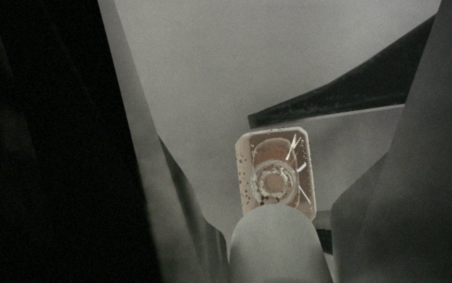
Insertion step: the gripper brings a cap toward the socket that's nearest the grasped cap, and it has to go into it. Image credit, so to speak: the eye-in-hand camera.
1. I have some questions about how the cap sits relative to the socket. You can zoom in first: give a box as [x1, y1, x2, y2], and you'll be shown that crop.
[200, 140, 330, 270]
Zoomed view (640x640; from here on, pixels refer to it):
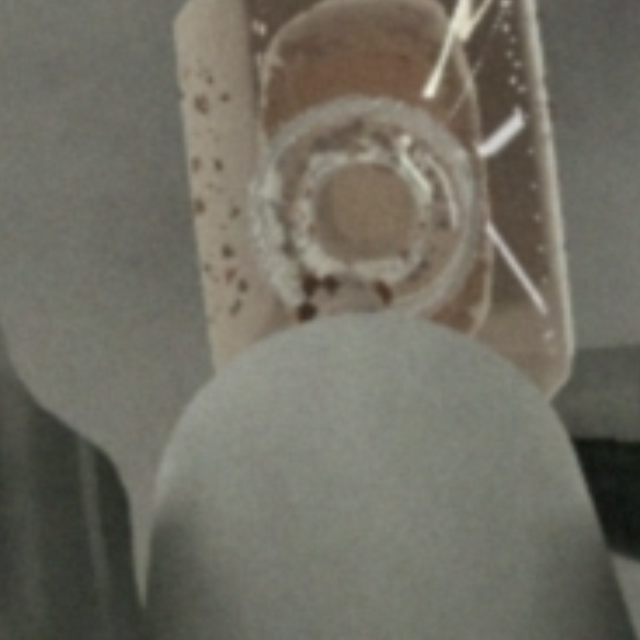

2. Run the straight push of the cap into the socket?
Not yet. Tilt the cap's tail end 6° left and 9° up in the image, pivoting on its leading end. Shift the cap 2 mm up in the image. Then slide it straight in.

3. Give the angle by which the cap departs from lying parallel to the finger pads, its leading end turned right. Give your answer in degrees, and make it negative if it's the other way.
-1
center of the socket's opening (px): [359, 223]
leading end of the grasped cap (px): [341, 309]
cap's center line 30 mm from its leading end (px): [373, 585]

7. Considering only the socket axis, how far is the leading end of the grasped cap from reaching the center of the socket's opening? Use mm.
Unclear when looking along the axis: probably 7 to 21 mm. A look from the side would help.
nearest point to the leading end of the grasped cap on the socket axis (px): [331, 269]
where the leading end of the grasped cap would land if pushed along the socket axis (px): [368, 258]
